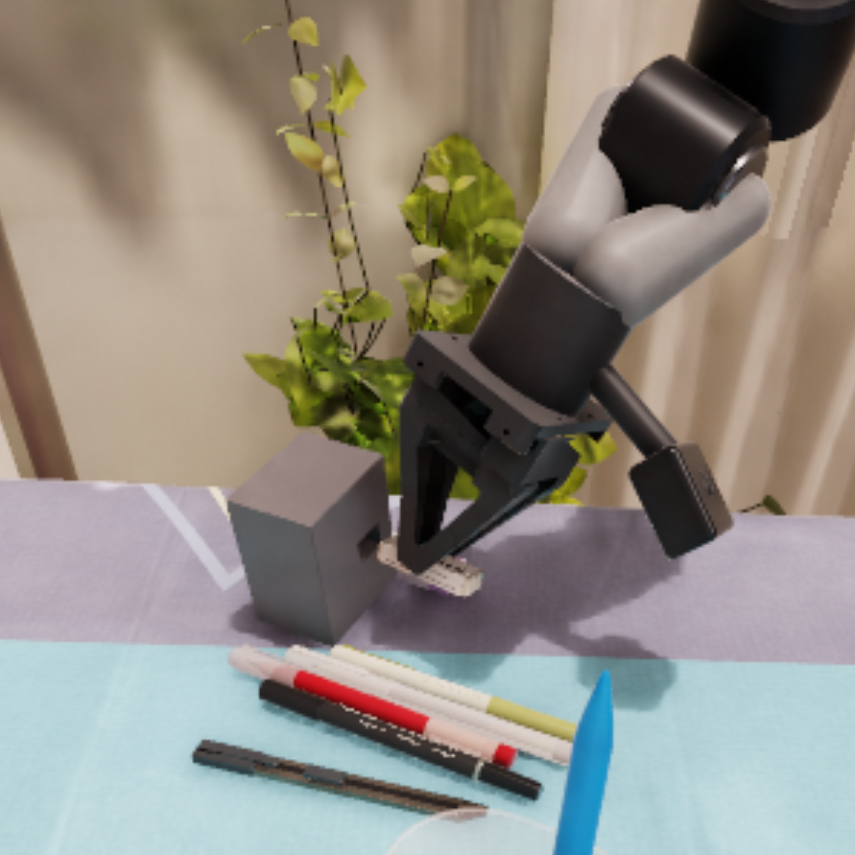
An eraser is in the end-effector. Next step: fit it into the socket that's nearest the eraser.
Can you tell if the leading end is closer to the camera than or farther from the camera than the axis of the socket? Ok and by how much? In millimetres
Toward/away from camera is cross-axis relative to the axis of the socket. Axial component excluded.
Unclear from this view: probably between 3.0 mm closer and 10.0 mm farther. I'd look again from closer, or from another side.
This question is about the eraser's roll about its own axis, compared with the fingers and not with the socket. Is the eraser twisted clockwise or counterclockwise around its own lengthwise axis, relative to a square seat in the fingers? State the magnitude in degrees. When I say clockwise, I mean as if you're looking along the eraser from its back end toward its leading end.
Unclear from this view: probably between 16.0° clockwise and 25.0° counterclockwise. A closer look or another angle would help.
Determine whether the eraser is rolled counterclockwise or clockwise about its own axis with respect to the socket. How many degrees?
Hard to tell from this view: somewhere between 47.0° clockwise and 6.0° clockwise. A closer look or another angle would help.
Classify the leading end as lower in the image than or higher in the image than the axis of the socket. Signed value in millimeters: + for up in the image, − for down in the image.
1.4
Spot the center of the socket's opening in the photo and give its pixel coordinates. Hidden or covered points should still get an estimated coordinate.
(369, 543)
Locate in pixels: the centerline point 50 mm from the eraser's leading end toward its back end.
(473, 583)
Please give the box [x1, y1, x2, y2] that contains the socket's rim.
[357, 522, 381, 565]
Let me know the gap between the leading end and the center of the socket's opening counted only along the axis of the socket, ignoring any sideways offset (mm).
9.9 mm
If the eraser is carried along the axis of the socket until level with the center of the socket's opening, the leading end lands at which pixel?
(369, 540)
